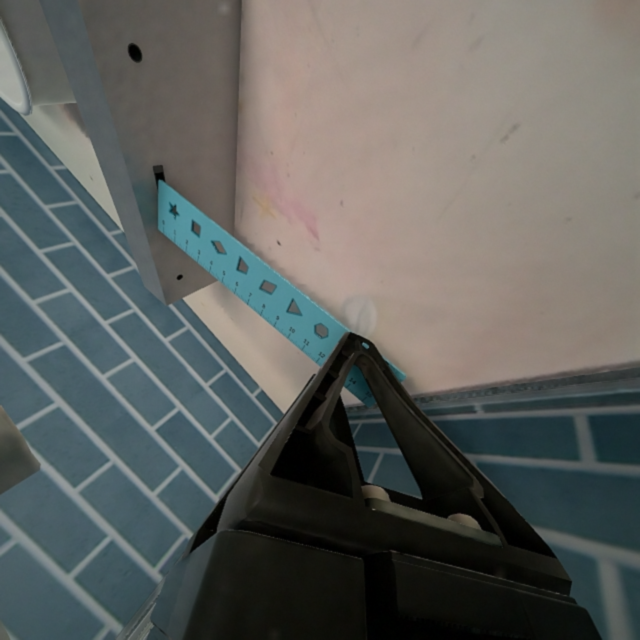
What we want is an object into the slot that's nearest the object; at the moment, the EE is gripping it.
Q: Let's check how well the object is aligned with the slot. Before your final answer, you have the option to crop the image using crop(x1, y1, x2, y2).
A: crop(130, 130, 340, 340)
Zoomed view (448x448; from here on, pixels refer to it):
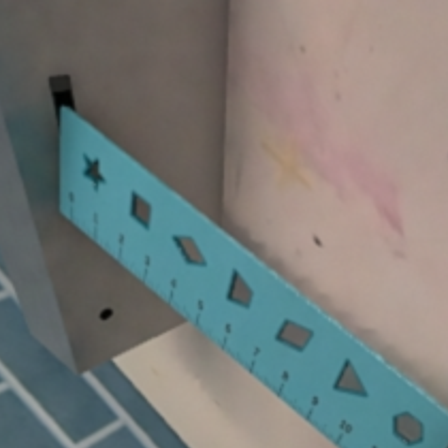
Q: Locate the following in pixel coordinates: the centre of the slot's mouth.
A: (74, 153)
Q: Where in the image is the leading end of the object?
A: (62, 161)
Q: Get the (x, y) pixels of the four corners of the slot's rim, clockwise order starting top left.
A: (52, 92), (70, 89), (91, 204), (77, 208)
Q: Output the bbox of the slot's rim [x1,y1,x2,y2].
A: [52, 89, 91, 208]
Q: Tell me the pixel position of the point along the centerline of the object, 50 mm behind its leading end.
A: (194, 270)
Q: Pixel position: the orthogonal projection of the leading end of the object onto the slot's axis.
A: (77, 156)
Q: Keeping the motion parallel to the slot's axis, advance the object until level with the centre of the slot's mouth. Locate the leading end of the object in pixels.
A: (59, 158)
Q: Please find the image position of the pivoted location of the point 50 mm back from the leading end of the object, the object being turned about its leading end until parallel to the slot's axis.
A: (193, 266)
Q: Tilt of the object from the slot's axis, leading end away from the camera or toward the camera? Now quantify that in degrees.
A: toward, 1°
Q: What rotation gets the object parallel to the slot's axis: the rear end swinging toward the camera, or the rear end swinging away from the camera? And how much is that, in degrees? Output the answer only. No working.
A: toward, 1°
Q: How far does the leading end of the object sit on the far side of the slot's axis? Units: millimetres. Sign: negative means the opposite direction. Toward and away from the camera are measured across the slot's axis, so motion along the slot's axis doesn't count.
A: -2.2
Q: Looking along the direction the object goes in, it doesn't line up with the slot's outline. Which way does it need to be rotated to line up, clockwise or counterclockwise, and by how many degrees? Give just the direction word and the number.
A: counterclockwise 12
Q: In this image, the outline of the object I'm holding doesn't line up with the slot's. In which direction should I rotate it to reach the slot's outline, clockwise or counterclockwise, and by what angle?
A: Counterclockwise, 12°.
